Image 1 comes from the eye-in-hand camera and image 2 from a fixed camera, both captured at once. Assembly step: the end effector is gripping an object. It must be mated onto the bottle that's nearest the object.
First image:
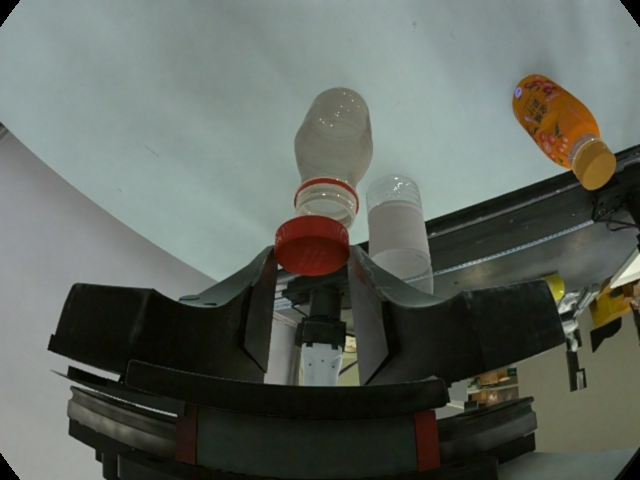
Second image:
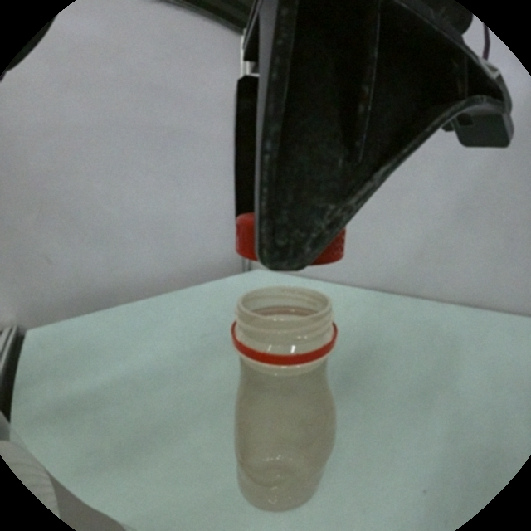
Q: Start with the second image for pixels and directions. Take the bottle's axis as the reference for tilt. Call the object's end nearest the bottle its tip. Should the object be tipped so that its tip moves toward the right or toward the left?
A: Its tip should move toward the right.

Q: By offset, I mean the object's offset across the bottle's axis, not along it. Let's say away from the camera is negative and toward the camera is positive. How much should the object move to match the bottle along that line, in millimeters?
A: +6.3 mm

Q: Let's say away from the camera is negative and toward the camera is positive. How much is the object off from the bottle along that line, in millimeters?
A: -6.3 mm

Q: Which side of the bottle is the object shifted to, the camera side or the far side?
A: The far side, 6.3 mm.

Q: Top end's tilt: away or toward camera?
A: toward

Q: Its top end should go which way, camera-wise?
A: Away from the camera.

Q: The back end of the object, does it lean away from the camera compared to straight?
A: No

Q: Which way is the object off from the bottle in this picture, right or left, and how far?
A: Right, 1.6 mm
